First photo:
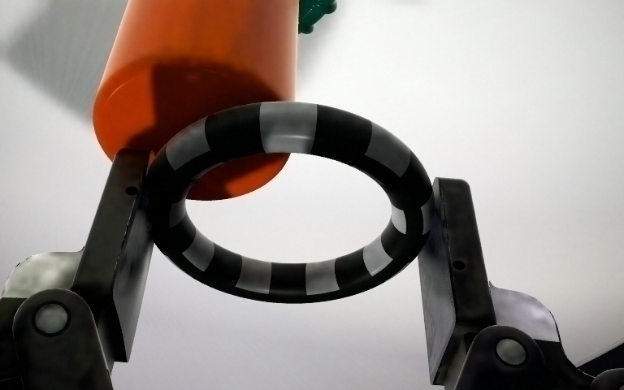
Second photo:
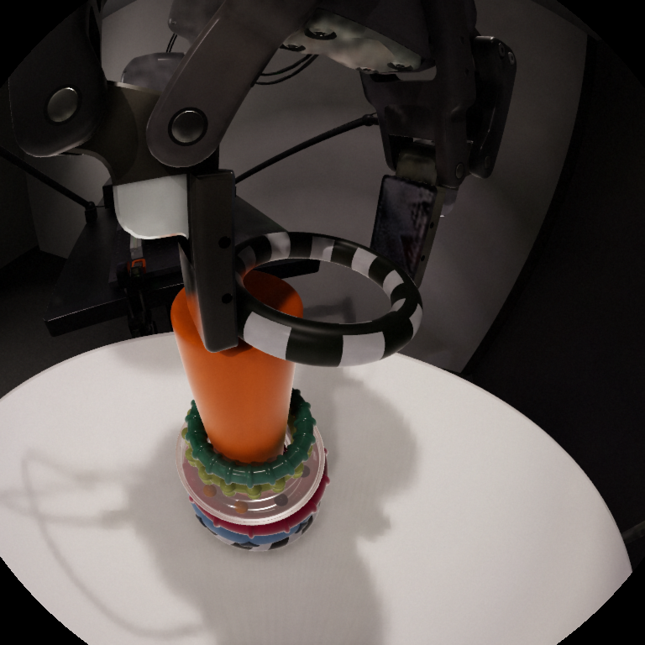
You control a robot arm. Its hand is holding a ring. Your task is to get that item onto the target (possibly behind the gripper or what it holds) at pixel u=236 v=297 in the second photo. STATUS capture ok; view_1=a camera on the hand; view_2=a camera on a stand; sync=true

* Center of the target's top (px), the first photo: [192, 143]
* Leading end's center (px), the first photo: [289, 197]
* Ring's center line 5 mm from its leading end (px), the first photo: [288, 215]
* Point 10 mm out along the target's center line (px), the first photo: [185, 180]
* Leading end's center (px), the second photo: [316, 296]
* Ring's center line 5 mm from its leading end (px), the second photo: [319, 281]
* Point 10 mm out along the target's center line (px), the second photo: [235, 266]
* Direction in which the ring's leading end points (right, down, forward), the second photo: [-0.17, 0.77, 0.61]
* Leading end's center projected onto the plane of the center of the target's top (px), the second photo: [315, 302]
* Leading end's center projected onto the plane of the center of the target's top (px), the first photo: [289, 188]
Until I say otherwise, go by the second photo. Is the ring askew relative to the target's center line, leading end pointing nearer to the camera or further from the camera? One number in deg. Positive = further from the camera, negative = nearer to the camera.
0
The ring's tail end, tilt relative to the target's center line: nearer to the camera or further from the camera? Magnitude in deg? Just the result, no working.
0°
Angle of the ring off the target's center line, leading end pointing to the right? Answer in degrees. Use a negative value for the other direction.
-1
